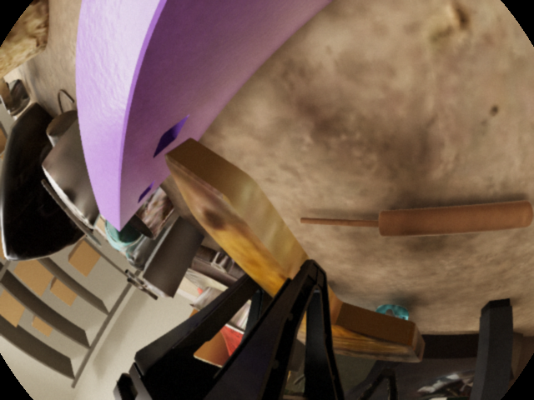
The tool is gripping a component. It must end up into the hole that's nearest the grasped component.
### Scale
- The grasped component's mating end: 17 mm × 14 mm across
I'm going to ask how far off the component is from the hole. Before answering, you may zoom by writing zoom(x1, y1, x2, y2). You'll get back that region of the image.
zoom(110, 60, 310, 260)
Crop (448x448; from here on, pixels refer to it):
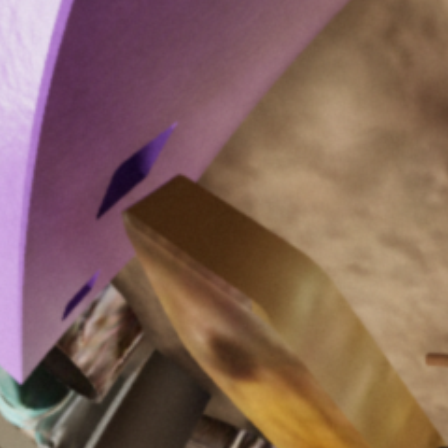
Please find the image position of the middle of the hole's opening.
[133, 172]
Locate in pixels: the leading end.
[148, 192]
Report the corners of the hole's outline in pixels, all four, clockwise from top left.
[116, 168], [178, 121], [146, 176], [94, 223]
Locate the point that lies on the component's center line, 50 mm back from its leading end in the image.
[325, 408]
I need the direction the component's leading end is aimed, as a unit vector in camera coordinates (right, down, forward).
[-0.58, -0.76, -0.31]
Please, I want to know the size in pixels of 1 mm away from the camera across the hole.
1.2
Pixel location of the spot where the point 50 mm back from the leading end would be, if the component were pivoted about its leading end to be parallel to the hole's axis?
[354, 381]
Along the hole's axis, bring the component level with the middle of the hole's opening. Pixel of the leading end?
[127, 172]
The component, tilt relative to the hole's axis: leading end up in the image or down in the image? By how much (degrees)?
up, 8.5°
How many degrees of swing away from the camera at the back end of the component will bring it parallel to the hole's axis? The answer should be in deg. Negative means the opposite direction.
-0.5
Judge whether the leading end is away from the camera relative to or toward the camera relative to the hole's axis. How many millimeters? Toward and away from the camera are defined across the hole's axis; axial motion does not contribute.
toward, 4 mm
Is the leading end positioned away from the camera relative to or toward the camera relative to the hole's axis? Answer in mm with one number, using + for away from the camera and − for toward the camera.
-4
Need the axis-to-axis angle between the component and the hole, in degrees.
8.5°
